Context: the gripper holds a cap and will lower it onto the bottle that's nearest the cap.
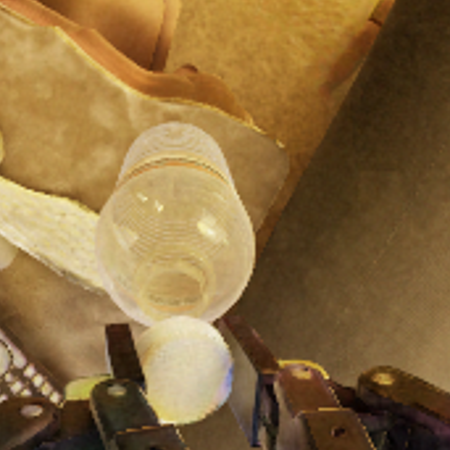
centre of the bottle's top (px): [173, 298]
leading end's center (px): [177, 363]
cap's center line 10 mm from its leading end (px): [184, 380]
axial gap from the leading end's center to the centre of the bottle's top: 36.0 mm
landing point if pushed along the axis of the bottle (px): [178, 307]
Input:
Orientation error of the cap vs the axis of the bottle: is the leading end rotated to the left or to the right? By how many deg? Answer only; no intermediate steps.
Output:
11° left
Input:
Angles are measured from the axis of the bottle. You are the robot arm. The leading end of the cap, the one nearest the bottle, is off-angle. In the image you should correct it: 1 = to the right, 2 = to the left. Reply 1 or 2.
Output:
1
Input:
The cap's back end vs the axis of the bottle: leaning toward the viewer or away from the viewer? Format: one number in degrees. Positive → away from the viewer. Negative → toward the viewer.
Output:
-5
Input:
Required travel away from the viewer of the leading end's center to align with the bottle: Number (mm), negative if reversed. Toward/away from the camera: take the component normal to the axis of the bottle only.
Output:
-3.5
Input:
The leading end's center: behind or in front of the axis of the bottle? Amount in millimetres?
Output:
3.5 mm behind
